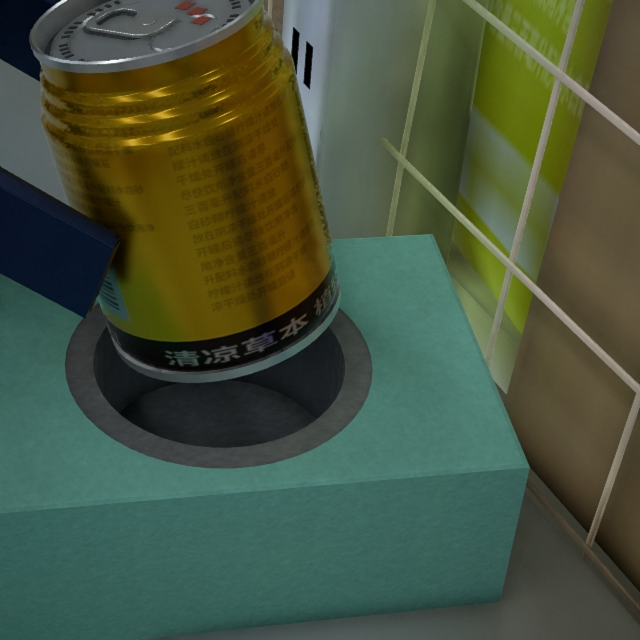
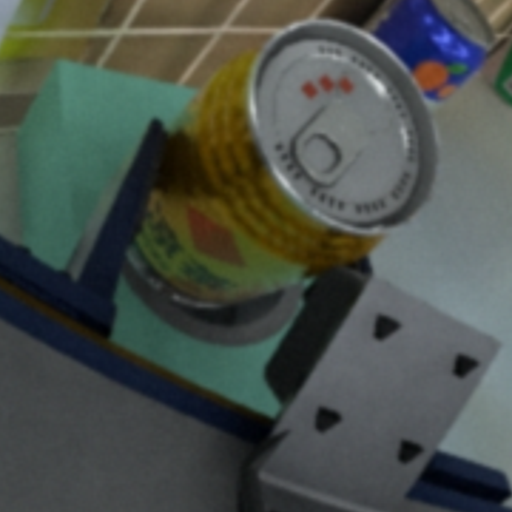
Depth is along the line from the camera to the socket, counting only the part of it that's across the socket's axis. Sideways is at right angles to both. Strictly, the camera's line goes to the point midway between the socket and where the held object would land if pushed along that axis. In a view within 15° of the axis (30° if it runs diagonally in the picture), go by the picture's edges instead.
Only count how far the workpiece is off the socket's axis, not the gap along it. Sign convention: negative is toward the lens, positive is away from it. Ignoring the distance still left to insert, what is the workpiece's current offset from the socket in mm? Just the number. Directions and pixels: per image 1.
9

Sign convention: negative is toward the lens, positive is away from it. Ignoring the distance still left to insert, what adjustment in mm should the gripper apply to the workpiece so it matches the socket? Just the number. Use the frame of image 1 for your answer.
-9

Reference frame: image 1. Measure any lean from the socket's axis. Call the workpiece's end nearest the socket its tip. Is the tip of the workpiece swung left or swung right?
It's swung right.

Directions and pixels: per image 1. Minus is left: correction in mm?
-1 mm

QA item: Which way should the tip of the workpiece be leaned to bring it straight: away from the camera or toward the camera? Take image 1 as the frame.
The tip should be leaned 5° away from the camera.

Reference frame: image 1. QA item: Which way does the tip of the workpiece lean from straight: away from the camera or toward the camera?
The tip leans 5° toward the camera.

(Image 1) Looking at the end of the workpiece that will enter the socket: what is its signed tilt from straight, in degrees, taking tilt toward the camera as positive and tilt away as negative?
5°
